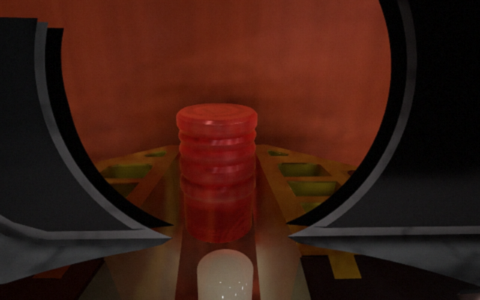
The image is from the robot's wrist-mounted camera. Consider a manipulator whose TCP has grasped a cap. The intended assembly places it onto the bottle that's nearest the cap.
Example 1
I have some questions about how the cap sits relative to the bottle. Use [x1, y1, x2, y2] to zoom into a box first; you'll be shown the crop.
[90, 30, 360, 300]
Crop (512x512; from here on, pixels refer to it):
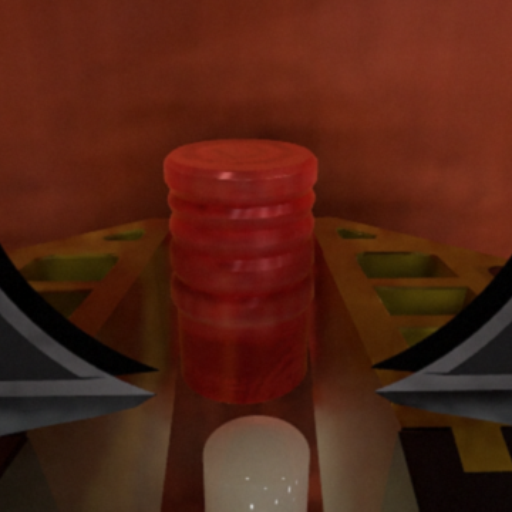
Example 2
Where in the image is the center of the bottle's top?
(256, 451)
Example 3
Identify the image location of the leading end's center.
(244, 368)
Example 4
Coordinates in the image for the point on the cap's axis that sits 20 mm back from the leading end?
(243, 257)
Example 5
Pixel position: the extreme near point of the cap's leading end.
(244, 407)
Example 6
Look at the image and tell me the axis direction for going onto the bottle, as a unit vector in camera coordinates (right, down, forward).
[-0.02, 0.91, 0.40]
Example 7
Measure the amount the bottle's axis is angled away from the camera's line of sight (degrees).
46
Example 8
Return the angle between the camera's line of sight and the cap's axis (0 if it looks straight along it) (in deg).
57
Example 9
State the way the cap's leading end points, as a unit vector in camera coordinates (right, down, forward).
[-0.01, 0.94, 0.34]
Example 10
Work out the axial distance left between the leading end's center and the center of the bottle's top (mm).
15.5
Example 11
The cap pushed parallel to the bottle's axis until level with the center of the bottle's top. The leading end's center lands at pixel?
(245, 439)
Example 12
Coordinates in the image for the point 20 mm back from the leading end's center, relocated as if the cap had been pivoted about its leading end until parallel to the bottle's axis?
(244, 261)
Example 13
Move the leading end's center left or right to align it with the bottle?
Right
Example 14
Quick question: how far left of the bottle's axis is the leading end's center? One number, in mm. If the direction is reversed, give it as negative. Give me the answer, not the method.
2.0
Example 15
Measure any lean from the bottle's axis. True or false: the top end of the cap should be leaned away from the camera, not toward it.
False
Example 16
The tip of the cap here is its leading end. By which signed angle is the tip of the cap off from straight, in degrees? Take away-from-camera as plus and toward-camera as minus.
-4°
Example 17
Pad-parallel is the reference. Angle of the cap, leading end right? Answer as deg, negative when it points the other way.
0
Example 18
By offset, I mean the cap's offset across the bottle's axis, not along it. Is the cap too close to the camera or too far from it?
Too far
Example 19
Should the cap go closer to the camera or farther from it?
Closer
